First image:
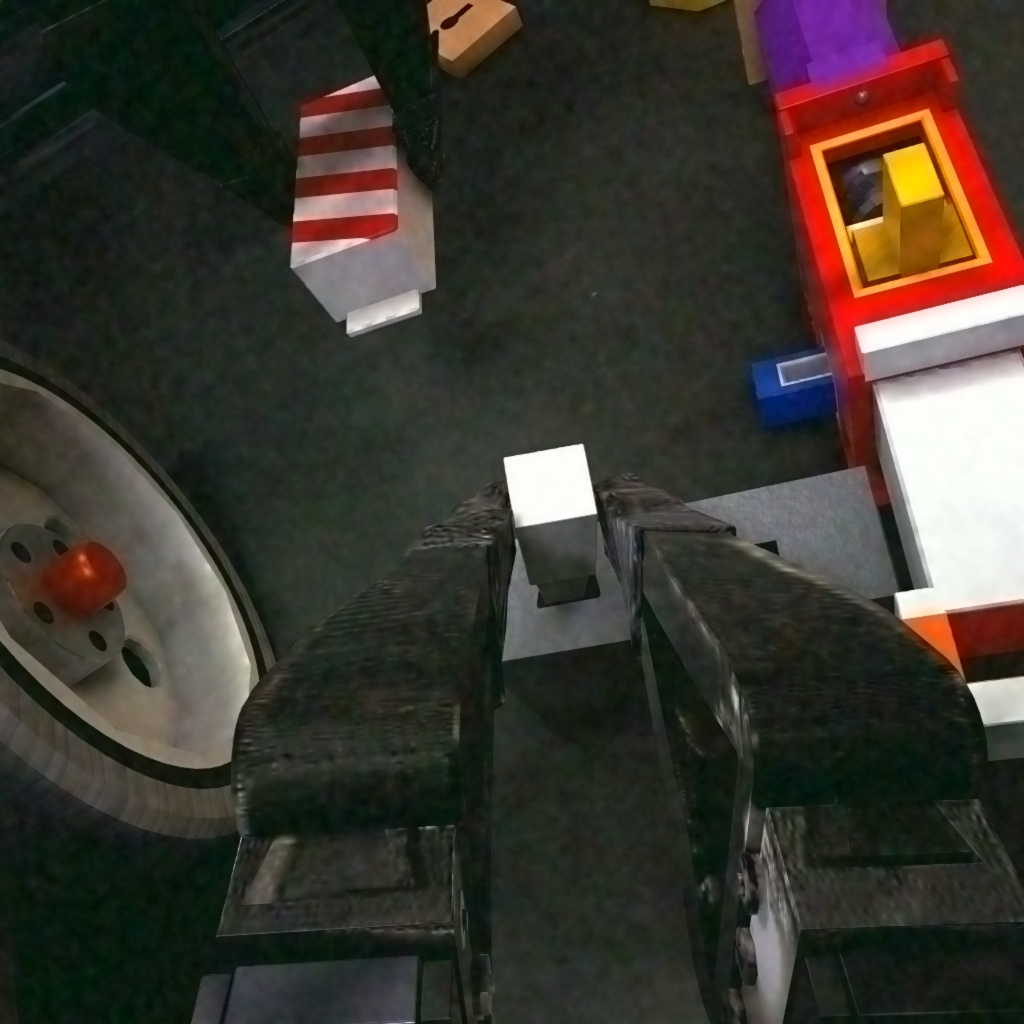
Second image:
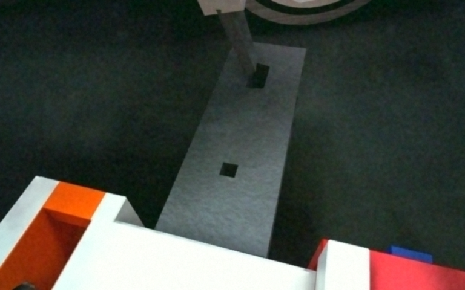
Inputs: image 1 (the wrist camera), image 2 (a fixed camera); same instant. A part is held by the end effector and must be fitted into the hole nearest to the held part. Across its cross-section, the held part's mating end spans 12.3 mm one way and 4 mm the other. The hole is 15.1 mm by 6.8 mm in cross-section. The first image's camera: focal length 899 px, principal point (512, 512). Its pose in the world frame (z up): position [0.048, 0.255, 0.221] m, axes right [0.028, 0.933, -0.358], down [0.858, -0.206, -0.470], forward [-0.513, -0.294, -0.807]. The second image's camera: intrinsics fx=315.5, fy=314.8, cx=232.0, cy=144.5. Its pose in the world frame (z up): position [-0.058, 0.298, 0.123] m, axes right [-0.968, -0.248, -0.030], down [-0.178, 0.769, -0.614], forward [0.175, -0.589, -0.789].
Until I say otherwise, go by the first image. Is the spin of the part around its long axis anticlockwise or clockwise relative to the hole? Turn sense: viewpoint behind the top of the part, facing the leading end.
anticlockwise

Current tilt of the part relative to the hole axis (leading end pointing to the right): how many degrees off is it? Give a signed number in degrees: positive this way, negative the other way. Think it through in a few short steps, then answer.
Leading end at (563, 592)
50 mm back along its center line: (553, 519)
If it were straight, that would be at (475, 480)
The difference has a component of 73.9 px to the right
At about 5.47 px/mm, that's 73.9 / 5.47 = 13.5 mm
Its top leans asin(13.5 / 50) = 16° that way, so its leading end points to the left
Final answer: -16

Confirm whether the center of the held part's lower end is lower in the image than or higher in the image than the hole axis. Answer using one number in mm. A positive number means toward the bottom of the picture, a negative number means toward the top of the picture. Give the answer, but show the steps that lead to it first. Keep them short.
Leading end at (563, 592), hole at (567, 589)
Gap along the axis ≈ 4.1 mm
Pushed straight in, it lands at (569, 599)
Its miss has a component of 10.2 px toward the bottom of the picture
Scale that way ≈ 4.01 px/mm
Offset = 10.2 / 4.01 = 2.5 mm
Final answer: +2.5

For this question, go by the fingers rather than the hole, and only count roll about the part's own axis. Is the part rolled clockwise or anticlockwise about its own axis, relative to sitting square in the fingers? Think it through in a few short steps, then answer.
Across its leading end, its midline runs from (544, 595) to (582, 589)
Square in the fingers, that would run from (543, 593) to (582, 591)
So it's rolled about 6° anticlockwise
Final answer: anticlockwise

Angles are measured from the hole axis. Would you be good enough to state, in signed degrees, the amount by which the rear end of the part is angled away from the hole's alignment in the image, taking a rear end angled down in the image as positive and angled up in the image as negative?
+11°
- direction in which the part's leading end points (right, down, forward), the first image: [0.09, 0.33, 0.94]
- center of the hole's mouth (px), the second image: (258, 75)
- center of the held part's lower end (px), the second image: (251, 66)
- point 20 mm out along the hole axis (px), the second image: (260, 29)
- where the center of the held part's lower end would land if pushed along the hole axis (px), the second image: (251, 75)

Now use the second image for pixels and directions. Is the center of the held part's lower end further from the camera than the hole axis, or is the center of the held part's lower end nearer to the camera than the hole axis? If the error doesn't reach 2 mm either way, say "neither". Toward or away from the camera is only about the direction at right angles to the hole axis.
neither
